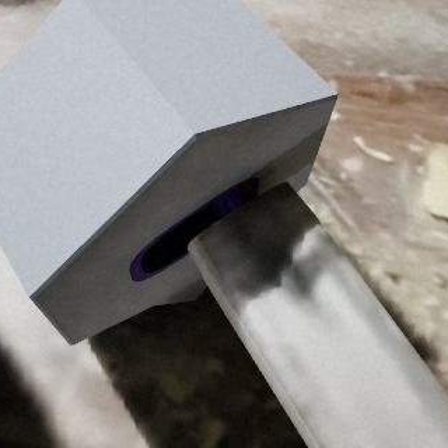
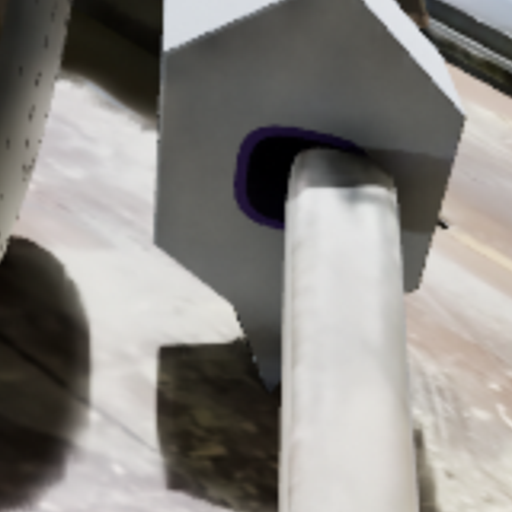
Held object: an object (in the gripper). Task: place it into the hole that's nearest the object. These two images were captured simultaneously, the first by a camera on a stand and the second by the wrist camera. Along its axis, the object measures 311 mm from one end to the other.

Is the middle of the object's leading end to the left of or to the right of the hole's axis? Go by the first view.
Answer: Right

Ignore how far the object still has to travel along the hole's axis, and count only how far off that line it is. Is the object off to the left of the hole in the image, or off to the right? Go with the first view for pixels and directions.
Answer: It's off to the right.

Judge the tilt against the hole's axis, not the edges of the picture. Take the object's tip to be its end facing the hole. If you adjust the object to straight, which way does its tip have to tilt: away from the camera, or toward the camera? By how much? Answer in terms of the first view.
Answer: Away from the camera, 8 degrees

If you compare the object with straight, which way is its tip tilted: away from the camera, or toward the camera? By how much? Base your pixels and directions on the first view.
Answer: Toward the camera, 8 degrees

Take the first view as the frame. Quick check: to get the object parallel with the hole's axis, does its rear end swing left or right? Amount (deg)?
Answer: Right, 4°

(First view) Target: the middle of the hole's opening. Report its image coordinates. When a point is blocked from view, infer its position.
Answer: (196, 230)

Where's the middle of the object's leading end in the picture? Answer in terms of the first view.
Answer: (235, 213)

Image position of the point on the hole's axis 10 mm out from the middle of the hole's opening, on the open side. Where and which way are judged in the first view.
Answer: (225, 268)

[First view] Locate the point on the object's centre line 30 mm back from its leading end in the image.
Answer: (324, 341)

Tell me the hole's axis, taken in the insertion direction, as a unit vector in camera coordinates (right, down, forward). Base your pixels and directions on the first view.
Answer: [-0.55, -0.69, 0.48]

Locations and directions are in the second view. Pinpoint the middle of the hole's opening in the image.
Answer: (304, 183)

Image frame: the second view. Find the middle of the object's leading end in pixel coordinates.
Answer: (340, 185)

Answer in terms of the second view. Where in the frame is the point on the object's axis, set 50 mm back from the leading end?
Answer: (345, 321)

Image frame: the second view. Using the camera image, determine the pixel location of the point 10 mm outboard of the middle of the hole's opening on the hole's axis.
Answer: (307, 202)

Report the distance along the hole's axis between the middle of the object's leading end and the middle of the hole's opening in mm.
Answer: 2.3 mm

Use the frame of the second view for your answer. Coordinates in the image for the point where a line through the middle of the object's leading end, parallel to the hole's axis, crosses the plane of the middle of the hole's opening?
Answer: (339, 181)

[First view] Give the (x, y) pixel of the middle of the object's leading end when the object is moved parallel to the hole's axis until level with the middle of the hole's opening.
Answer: (228, 205)
